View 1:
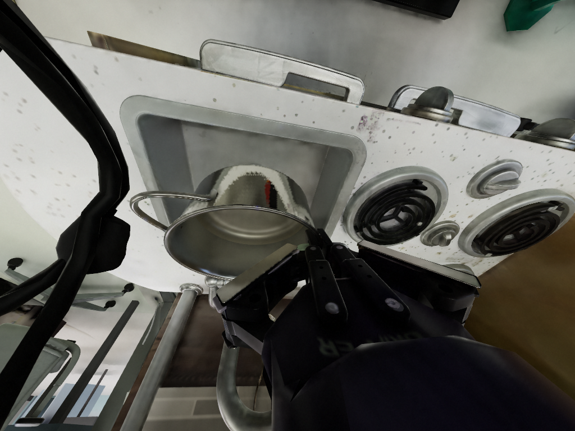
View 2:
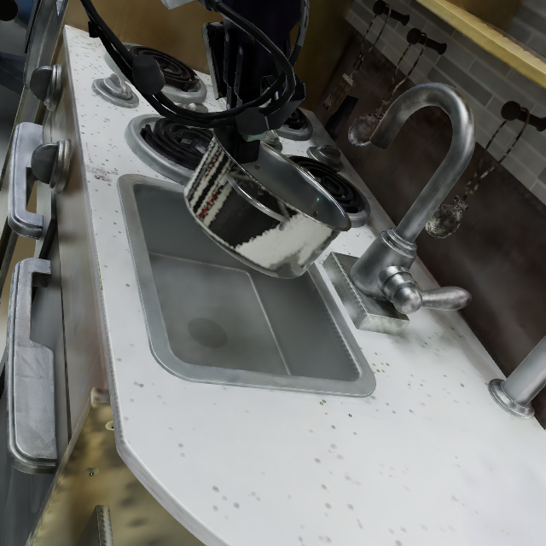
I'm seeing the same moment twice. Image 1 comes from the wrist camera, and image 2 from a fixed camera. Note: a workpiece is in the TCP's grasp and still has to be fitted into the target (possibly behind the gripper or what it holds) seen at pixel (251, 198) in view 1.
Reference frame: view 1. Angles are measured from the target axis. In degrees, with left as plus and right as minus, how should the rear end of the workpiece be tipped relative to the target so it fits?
+5°
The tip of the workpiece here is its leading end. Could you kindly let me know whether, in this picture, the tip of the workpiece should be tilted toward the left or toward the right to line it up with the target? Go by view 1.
The tip should be tilted toward the right.
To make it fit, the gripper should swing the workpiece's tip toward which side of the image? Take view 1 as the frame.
Right
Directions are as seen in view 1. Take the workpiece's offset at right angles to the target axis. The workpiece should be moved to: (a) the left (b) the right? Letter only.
a
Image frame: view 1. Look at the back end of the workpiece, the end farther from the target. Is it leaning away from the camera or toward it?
Away
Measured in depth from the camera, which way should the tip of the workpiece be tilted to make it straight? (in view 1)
Away from the camera
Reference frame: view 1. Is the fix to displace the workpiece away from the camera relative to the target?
Yes
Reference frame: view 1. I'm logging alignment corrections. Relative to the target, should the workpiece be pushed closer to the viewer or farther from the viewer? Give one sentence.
It should be pushed farther from the viewer.
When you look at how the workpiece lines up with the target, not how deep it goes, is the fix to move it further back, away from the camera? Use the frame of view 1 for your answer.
Yes
